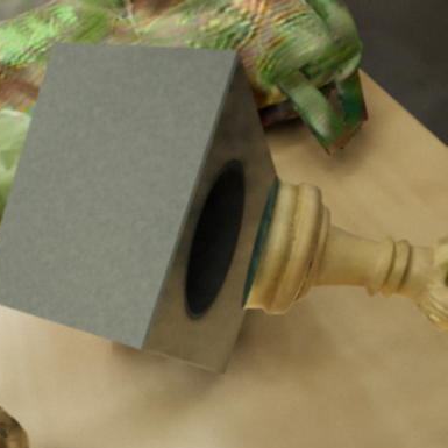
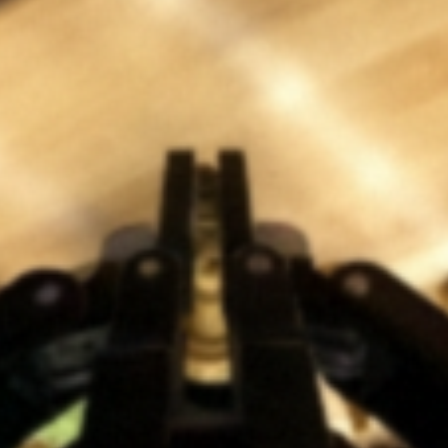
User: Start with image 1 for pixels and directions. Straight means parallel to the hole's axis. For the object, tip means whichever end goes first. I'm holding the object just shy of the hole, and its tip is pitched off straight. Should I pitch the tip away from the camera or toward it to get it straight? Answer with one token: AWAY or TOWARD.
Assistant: AWAY

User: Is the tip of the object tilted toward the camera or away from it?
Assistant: toward

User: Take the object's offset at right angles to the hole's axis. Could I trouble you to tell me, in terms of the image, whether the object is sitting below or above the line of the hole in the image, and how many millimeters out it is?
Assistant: Above, 1.5 mm

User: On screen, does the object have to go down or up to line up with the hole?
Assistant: Down

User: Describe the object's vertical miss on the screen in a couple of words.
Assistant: Too far up
